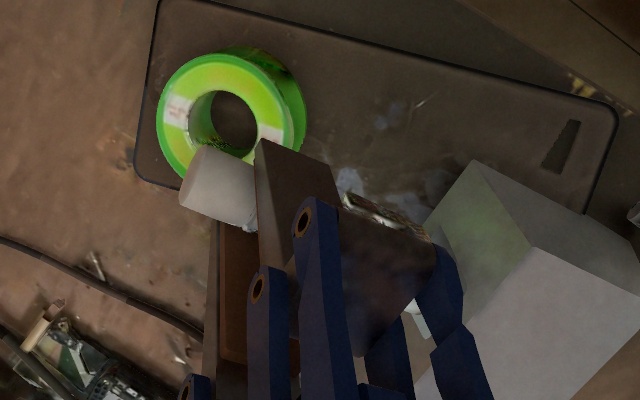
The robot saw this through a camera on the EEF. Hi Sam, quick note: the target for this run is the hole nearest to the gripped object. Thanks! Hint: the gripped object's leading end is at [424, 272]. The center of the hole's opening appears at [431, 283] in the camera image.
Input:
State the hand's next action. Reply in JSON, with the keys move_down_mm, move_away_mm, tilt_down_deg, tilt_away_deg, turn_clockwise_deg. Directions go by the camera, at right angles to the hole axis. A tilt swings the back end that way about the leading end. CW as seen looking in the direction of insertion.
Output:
{"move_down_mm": 2.2, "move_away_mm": -4.1, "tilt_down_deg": -1, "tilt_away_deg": -4, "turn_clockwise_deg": 7}
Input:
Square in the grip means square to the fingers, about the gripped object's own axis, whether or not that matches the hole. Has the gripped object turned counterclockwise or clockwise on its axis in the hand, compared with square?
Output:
Counterclockwise
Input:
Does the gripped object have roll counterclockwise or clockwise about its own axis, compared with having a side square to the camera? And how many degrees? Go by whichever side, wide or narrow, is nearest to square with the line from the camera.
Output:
Clockwise, 20.0 degrees
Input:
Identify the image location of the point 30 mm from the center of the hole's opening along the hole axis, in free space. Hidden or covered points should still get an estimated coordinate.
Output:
[346, 247]
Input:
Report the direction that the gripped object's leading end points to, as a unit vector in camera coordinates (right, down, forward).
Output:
[0.87, 0.38, 0.32]
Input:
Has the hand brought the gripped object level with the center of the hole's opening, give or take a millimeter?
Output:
Yes
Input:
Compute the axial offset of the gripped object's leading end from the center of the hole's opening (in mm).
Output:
0.9 mm
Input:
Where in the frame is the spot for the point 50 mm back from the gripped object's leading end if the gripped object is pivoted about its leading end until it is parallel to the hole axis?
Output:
[279, 209]
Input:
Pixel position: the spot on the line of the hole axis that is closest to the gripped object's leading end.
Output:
[428, 282]
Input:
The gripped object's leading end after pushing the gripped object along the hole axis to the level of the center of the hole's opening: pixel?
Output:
[427, 273]
